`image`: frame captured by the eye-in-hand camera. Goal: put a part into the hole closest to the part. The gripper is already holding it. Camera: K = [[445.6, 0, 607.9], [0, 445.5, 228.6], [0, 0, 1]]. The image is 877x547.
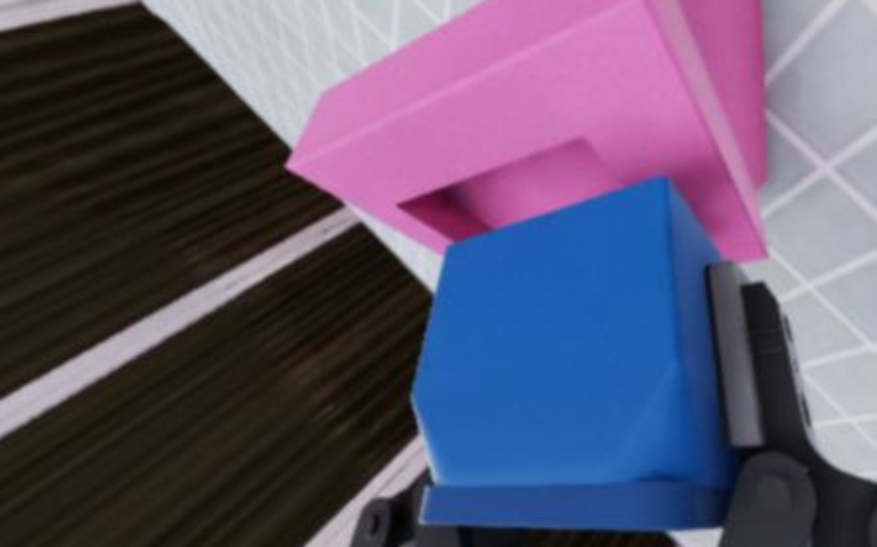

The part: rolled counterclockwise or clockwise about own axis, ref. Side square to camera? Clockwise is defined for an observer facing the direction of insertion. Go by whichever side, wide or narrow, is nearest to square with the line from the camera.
Counterclockwise

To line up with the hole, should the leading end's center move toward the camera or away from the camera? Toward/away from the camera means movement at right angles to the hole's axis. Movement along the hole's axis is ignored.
Away

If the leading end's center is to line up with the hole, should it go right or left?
Left

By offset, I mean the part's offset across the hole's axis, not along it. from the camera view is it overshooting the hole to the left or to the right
to the right

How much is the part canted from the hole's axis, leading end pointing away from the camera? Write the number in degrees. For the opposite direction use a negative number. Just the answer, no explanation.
0.6

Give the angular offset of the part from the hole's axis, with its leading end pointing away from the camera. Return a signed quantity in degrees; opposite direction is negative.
0.6

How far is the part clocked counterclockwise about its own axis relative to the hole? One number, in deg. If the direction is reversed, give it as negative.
1.1

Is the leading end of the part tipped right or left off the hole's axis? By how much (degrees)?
Left, 0.3°

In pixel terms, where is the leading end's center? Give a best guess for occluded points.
[606, 268]

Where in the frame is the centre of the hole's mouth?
[547, 230]

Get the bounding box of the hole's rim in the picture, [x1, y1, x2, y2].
[394, 135, 678, 286]

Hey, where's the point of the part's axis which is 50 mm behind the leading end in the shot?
[603, 468]

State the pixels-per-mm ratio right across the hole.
3.1

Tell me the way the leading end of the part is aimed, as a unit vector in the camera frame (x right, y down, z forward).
[0.01, -0.85, 0.53]

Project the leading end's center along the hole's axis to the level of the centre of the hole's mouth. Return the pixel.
[607, 213]
